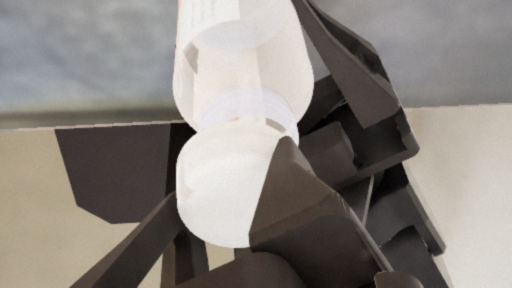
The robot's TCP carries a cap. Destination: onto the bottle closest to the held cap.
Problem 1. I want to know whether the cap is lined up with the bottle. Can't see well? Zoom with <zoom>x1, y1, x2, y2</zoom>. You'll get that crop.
<zoom>180, 80, 380, 280</zoom>
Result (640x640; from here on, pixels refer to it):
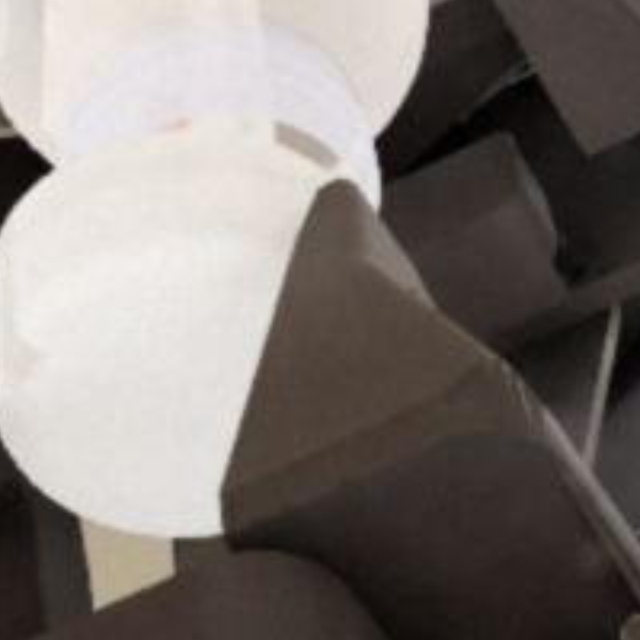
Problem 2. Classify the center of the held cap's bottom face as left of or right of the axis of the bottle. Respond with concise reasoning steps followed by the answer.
Leading end at (185, 278), bottle at (222, 232)
Gap along the axis ≈ 7.3 mm
Pushed straight on, it lands at (182, 235)
Its miss has a component of 39.3 px left
Scale that way ≈ 9.03 px/mm
Offset = 39.3 / 9.03 = 4.4 mm
Final answer: left
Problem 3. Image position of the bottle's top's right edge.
(379, 220)
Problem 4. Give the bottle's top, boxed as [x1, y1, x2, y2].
[66, 107, 378, 345]
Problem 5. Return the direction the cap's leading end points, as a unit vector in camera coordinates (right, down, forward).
[-0.06, -0.62, 0.78]
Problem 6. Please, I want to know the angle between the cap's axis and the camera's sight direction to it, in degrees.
41
